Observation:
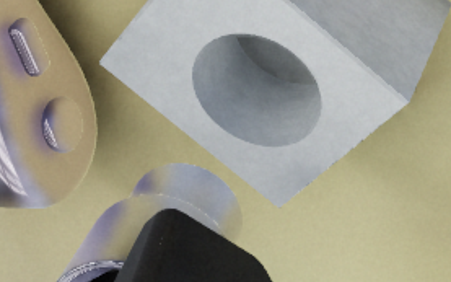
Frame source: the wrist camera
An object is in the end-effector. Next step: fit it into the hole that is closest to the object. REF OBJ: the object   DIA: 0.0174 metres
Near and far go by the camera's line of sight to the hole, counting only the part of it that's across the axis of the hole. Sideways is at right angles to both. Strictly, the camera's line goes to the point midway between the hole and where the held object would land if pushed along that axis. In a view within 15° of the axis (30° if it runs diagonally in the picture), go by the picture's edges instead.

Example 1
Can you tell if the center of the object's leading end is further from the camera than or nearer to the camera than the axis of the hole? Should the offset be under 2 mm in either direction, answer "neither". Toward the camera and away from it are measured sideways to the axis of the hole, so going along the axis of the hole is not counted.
Further
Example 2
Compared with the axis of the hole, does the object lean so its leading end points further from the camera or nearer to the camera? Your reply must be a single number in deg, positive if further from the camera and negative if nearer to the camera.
15
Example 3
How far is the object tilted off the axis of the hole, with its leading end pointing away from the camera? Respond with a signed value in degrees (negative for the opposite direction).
15
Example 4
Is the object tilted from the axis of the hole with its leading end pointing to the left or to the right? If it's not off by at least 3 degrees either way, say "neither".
neither
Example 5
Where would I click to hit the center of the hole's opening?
[255, 92]
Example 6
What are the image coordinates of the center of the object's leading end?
[186, 213]
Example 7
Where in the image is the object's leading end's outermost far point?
[162, 254]
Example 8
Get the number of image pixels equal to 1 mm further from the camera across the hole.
5.7
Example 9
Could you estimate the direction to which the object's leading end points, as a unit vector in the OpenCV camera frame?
[0.22, -0.46, 0.86]
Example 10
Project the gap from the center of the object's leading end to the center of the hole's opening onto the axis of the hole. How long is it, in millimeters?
19.1 mm
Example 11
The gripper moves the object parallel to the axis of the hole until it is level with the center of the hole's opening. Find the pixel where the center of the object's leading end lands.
[242, 121]
